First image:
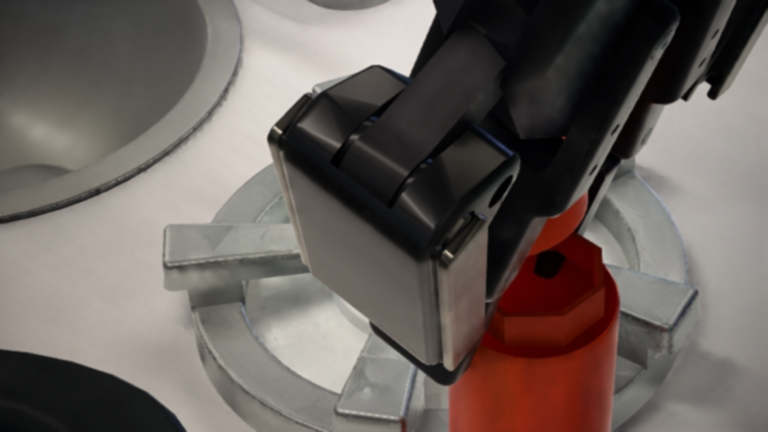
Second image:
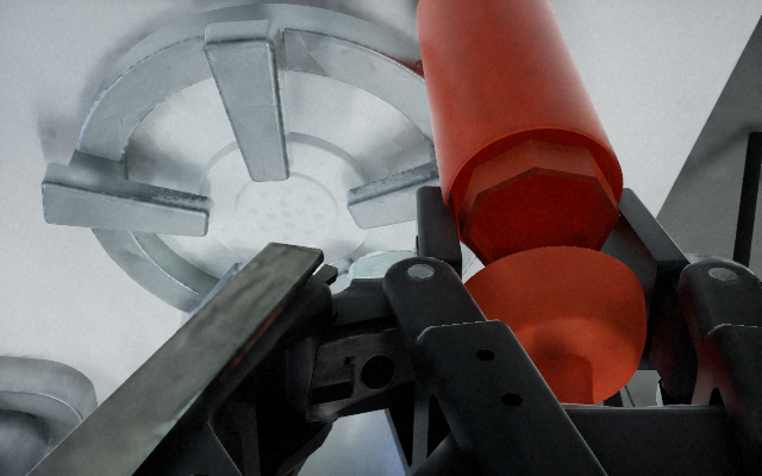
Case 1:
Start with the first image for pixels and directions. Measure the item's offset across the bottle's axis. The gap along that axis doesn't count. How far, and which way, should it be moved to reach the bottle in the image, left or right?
7 mm right
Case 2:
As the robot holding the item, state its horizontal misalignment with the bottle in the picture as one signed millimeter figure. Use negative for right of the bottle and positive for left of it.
+7 mm
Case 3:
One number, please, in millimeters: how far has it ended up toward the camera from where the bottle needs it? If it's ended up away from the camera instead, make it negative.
-4 mm
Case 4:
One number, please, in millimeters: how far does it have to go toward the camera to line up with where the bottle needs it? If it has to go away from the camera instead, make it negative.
+4 mm
